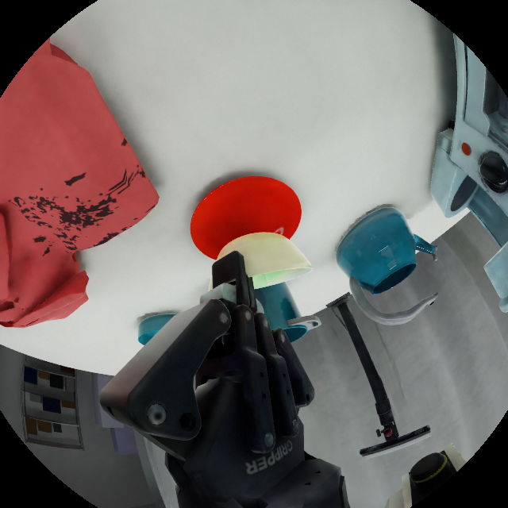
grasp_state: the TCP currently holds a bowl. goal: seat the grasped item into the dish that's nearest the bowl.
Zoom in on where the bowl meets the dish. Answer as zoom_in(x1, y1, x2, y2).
zoom_in(180, 120, 380, 320)
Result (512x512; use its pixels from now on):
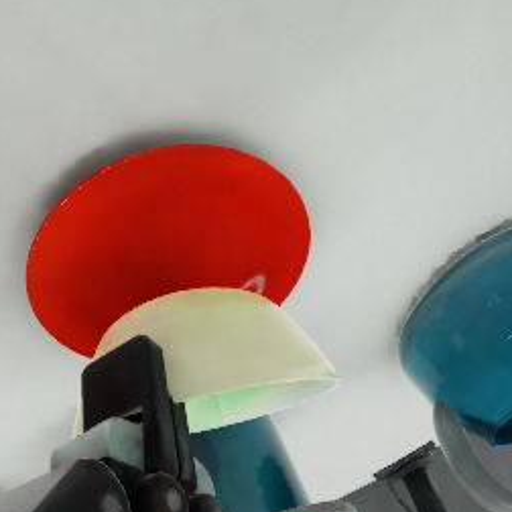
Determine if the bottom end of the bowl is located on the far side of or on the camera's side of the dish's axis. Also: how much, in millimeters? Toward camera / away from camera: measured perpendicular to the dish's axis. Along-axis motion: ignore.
0.3 mm to the camera's side
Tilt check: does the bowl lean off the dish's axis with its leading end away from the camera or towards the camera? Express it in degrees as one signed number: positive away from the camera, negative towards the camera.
-22
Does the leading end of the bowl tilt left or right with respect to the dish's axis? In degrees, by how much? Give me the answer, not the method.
6 degrees right
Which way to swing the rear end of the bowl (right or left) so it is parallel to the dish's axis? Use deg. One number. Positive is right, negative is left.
6
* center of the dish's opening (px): (170,274)
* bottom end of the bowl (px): (183,306)
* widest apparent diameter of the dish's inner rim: 254 px
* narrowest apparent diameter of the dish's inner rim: 181 px
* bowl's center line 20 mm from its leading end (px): (196,367)
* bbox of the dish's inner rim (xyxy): [43, 166, 288, 355]
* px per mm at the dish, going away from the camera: 2.1
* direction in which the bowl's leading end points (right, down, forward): [-0.21, -0.94, 0.26]
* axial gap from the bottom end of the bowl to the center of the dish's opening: 15.8 mm
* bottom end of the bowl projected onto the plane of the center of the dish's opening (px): (171,273)
